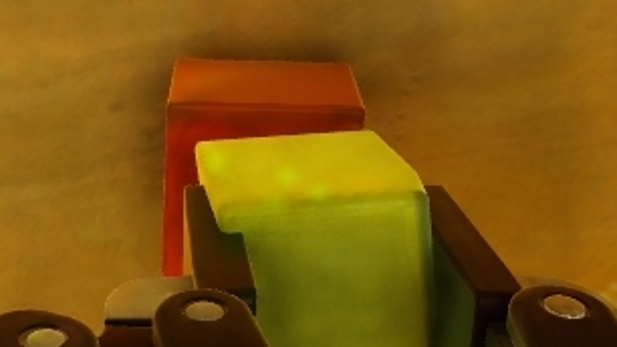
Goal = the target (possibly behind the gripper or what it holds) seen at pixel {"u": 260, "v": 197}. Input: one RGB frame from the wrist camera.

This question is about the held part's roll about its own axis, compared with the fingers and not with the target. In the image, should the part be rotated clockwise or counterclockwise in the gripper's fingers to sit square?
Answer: clockwise
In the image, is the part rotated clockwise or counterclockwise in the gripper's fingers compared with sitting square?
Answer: counterclockwise
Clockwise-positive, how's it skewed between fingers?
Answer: -9.0°
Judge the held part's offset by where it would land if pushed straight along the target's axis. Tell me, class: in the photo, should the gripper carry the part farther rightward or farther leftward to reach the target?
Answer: It should carry it farther leftward.
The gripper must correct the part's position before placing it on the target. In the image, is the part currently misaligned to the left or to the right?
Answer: To the right
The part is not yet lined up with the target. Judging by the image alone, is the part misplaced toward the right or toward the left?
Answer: Toward the right
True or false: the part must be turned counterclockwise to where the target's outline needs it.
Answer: False
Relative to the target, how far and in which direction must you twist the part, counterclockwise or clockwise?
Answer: Twist it 8.9° clockwise.
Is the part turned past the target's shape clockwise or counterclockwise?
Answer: counterclockwise
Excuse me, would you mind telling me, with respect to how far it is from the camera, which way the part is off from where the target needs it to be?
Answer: Too near the camera
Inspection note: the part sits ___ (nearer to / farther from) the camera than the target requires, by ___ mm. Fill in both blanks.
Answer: Nearer to, 5 mm
